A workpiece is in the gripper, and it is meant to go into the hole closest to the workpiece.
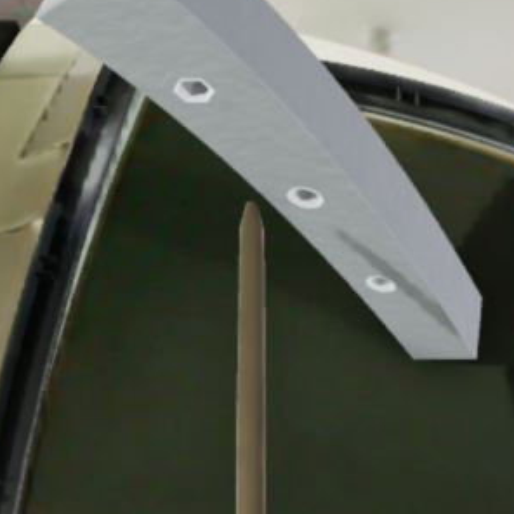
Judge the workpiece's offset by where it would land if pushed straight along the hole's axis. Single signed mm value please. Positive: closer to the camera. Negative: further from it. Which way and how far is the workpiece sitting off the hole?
9

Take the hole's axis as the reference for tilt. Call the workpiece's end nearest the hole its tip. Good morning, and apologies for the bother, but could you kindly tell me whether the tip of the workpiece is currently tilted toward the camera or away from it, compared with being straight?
Away

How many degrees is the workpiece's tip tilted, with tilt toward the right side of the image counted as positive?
-9°

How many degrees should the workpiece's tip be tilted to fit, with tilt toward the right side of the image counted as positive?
9°

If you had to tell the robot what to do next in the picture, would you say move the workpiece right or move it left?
I'd say move it right.

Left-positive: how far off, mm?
13 mm
